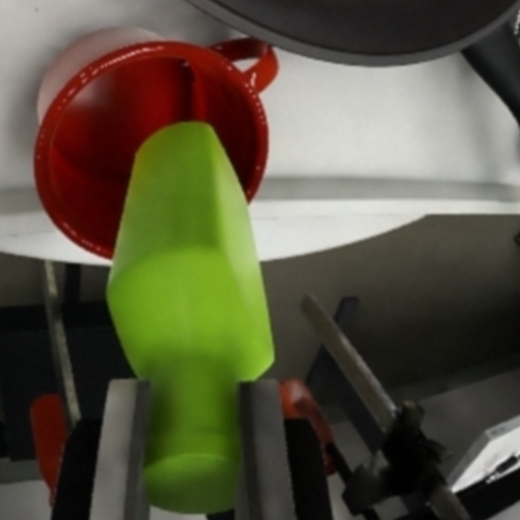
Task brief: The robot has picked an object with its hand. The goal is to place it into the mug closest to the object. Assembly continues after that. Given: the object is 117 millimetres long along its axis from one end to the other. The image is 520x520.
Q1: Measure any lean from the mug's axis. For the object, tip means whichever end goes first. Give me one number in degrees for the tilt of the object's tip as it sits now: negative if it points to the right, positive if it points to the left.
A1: -19°
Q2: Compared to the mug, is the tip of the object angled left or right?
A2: Right.
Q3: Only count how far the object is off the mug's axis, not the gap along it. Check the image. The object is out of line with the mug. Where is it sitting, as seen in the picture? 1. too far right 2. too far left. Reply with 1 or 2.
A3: 1
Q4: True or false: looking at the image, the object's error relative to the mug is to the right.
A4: True
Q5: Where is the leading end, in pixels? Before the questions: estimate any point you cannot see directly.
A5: [193, 179]
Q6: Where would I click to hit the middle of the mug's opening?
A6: [158, 164]
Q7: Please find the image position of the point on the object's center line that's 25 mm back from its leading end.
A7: [194, 214]
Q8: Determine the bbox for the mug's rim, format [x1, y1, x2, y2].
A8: [46, 55, 259, 257]
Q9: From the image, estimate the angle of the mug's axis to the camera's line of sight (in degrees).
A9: 29
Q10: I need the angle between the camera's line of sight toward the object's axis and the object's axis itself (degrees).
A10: 25
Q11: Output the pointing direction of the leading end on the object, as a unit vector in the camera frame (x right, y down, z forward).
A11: [0.03, -0.62, 0.78]
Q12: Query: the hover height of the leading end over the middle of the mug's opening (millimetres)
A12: 14.9
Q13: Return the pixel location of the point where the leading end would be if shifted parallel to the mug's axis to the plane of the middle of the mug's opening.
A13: [180, 162]
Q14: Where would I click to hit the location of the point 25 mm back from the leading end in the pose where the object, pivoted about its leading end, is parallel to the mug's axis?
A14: [220, 213]
